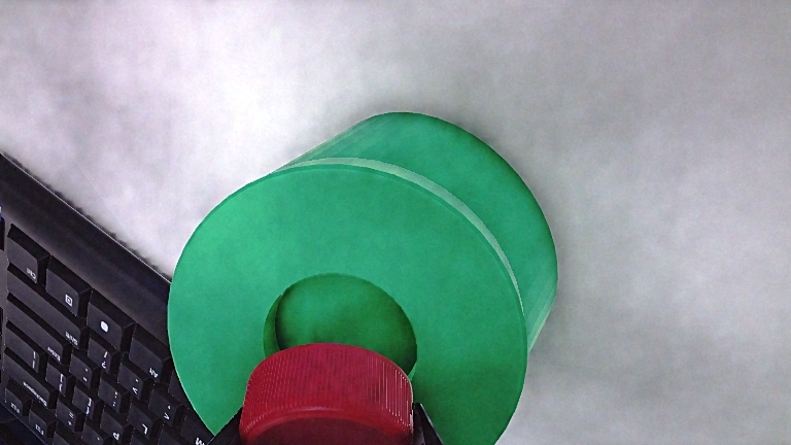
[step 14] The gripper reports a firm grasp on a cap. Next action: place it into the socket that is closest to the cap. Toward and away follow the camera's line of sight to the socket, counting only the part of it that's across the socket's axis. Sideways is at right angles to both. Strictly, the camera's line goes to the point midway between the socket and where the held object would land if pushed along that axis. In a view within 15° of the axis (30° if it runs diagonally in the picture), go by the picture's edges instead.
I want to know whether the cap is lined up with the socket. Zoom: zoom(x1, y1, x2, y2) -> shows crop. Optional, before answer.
zoom(170, 105, 510, 445)
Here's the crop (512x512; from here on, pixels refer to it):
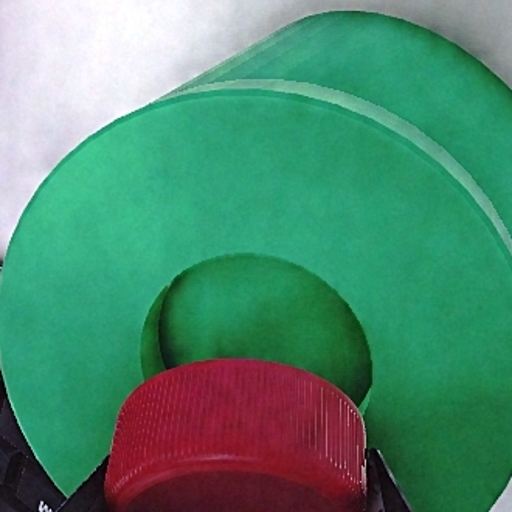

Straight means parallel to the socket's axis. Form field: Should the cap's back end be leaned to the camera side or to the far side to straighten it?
The back end should be leaned 20° to the camera side.

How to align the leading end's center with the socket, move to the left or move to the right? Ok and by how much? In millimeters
3 mm left

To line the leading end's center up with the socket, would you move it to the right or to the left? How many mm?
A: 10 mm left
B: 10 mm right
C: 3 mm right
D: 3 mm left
D

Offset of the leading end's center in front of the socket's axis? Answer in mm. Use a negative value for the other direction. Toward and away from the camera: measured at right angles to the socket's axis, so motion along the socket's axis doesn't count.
-1

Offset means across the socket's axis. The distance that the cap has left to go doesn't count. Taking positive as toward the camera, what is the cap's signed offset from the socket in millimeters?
-1 mm

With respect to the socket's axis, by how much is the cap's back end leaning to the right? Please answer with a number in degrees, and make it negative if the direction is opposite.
+19

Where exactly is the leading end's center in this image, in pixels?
(241, 436)

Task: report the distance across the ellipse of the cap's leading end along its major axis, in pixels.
249

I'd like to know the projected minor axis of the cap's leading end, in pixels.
142

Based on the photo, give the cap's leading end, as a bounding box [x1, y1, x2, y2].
[116, 358, 364, 500]

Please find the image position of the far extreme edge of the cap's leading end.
(196, 494)

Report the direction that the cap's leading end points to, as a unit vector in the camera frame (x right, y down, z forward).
[-0.01, -0.64, 0.77]

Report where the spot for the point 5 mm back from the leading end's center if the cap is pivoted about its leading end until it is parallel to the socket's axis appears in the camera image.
(231, 458)

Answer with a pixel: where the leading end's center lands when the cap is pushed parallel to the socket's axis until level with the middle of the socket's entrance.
(268, 381)
